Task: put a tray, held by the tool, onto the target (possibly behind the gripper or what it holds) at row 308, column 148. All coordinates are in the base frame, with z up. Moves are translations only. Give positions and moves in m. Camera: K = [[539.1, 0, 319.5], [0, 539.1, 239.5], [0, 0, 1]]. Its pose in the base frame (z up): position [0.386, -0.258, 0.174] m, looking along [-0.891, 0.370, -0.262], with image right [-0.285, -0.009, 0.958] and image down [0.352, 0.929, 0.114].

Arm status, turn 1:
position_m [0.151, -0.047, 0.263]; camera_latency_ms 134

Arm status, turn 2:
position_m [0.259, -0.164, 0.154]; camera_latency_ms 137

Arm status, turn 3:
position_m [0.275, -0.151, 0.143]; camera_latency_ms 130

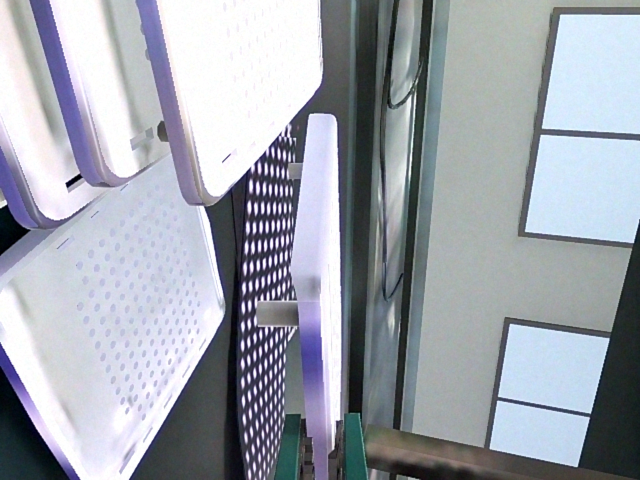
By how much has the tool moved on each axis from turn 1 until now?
[0.124, -0.104, -0.120]
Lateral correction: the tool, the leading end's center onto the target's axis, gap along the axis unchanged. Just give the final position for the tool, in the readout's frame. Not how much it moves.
[0.262, -0.140, 0.143]
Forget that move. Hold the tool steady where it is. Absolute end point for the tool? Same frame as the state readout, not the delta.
[0.275, -0.151, 0.143]
